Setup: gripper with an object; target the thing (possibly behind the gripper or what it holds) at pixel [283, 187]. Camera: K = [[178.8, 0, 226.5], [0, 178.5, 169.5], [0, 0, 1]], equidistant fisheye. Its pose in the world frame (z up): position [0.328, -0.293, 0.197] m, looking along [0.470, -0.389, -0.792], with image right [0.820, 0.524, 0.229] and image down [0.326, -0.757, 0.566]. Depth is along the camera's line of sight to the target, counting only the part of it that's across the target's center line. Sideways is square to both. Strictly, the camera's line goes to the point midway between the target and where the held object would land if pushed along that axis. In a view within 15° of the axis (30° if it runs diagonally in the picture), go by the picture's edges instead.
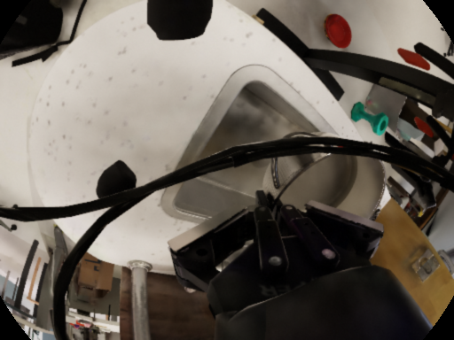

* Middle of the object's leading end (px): [309, 177]
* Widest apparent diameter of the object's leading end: 87 px
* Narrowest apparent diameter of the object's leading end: 66 px
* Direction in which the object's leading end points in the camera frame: [-0.02, -0.50, 0.87]
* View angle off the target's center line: 51.3°
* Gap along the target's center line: 0.0151 m
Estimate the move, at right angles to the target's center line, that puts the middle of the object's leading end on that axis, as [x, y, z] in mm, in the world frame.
[-8.4, -31.3, 0.0]
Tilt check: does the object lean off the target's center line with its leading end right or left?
Right
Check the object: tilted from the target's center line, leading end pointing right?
Yes
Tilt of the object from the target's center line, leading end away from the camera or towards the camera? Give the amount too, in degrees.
Away, 12.4°
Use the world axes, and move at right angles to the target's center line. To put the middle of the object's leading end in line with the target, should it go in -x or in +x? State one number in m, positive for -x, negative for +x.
0.0084
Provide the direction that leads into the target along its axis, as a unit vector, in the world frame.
[0.00, 0.00, -1.00]
